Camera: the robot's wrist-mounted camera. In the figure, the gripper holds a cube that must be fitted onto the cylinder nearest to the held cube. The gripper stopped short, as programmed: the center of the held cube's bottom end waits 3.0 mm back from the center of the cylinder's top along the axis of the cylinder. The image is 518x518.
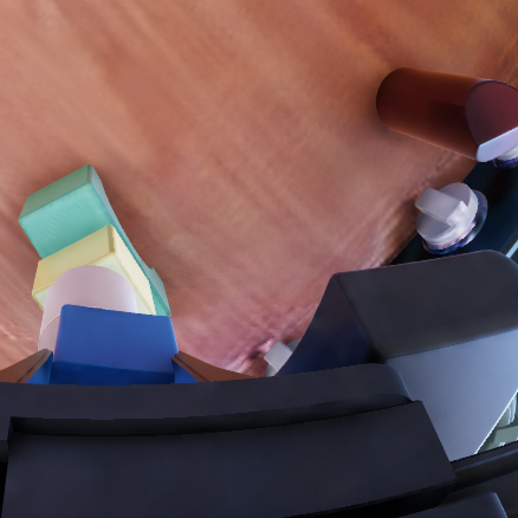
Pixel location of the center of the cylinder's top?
x=90, y=351

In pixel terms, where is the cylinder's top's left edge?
x=37, y=350

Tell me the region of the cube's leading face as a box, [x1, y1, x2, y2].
[48, 302, 172, 401]

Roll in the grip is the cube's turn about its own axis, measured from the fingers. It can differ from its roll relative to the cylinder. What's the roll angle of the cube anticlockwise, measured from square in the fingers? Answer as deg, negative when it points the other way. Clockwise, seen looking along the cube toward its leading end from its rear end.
-8.6

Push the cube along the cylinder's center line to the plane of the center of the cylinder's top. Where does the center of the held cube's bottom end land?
x=108, y=349

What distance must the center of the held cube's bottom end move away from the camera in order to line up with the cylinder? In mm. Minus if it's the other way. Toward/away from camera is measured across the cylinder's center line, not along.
0.4

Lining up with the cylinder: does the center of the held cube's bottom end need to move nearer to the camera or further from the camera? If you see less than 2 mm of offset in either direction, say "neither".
neither

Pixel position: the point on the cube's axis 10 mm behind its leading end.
x=109, y=374

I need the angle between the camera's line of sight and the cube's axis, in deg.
31.8

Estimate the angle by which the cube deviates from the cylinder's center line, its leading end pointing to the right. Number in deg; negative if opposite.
0.6
